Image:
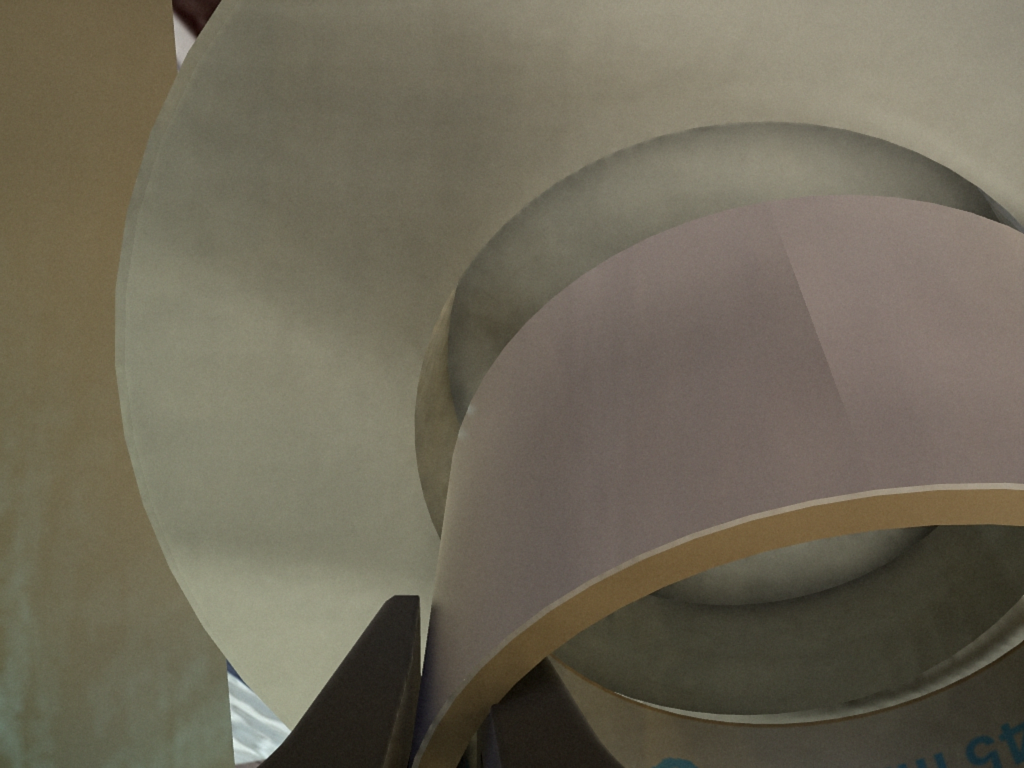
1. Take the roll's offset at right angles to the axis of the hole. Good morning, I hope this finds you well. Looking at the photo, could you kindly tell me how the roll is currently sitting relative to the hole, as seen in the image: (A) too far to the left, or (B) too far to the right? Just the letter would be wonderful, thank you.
B
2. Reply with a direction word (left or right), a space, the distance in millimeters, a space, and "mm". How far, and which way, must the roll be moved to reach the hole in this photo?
left 4.8 mm
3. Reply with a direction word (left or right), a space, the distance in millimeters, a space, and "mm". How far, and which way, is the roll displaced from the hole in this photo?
right 4.8 mm
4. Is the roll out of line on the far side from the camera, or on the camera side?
On the far side from the camera, 3.7 mm.
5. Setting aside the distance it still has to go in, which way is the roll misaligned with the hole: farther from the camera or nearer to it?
Farther
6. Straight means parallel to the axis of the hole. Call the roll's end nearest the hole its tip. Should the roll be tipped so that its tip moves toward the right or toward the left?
Its tip should move toward the right.
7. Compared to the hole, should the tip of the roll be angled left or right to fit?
Right.
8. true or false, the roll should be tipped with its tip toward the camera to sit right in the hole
false
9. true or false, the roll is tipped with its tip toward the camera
true
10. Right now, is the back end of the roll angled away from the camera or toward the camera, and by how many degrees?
Away from the camera, 10 degrees
